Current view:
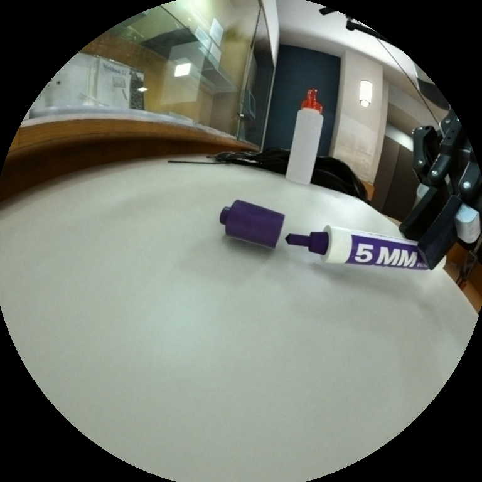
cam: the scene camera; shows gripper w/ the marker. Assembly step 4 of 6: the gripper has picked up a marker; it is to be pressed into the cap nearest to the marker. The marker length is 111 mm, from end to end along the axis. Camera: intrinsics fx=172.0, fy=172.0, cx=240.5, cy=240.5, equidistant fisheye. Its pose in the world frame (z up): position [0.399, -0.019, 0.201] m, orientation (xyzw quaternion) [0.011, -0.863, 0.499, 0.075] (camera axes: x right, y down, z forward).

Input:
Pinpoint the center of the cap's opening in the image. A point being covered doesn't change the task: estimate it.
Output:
(280, 232)
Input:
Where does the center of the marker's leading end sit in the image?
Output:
(284, 238)
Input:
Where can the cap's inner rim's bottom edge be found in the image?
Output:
(277, 243)
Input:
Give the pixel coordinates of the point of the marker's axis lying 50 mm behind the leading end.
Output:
(378, 250)
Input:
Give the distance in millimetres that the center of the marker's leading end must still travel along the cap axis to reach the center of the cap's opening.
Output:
2.6 mm
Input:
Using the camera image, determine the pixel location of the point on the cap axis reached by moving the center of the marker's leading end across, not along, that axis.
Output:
(285, 233)
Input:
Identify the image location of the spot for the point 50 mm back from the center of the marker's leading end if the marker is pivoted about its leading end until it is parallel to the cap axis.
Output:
(378, 269)
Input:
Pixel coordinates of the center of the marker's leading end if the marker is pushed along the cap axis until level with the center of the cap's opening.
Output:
(278, 236)
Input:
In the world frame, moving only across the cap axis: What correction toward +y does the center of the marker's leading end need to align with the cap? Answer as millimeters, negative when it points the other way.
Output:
-3.3
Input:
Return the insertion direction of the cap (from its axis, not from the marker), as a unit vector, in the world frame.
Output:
[0.92, -0.40, 0.01]
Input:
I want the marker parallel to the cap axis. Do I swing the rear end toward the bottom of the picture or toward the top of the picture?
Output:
Down
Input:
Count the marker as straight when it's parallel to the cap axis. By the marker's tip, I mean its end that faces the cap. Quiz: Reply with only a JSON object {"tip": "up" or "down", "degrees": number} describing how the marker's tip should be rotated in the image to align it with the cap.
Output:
{"tip": "up", "degrees": 10}
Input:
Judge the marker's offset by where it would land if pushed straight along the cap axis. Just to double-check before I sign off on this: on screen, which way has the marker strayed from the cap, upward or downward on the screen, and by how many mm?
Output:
Downward, 2.2 mm
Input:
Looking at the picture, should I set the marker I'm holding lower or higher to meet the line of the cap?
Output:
higher
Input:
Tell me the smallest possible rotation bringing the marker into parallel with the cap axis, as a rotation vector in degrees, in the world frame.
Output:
[-3, -7, -9]
